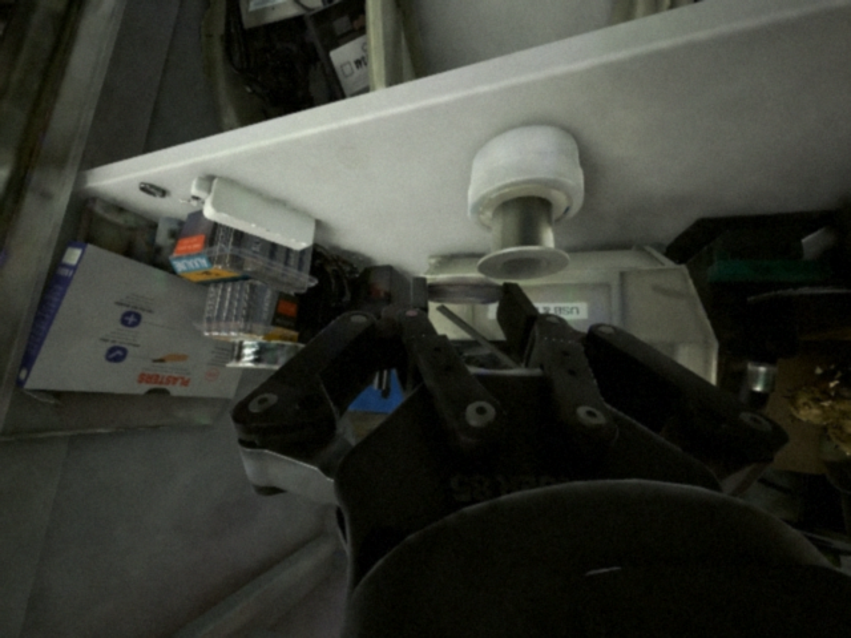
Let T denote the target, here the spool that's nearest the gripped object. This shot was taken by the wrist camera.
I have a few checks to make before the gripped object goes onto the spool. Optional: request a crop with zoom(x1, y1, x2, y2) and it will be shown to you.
zoom(280, 70, 660, 450)
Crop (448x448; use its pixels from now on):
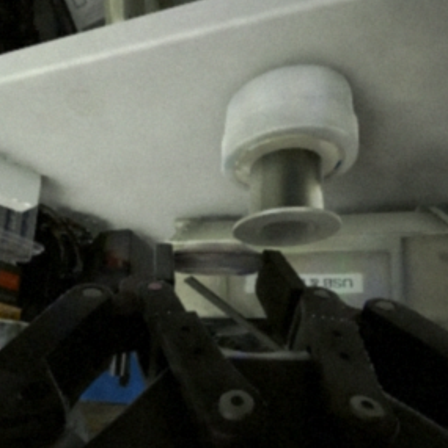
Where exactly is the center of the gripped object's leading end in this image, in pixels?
(215, 247)
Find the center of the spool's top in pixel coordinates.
(285, 231)
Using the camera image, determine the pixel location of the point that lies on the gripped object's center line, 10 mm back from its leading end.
(215, 269)
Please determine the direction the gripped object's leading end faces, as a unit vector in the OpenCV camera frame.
[0.03, -1.00, 0.04]
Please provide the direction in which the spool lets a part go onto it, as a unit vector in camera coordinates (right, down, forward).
[0.06, -0.98, 0.19]
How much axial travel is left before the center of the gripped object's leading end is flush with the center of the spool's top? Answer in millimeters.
6 mm
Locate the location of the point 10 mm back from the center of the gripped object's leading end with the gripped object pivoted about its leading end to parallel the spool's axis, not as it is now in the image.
(215, 268)
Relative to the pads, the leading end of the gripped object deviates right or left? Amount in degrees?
Left, 0.6°
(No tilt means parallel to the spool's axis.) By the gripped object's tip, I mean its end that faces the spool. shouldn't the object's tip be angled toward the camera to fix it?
no
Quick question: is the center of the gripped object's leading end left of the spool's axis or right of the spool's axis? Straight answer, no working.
Left
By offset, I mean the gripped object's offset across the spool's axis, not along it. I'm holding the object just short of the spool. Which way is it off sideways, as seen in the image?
Left.
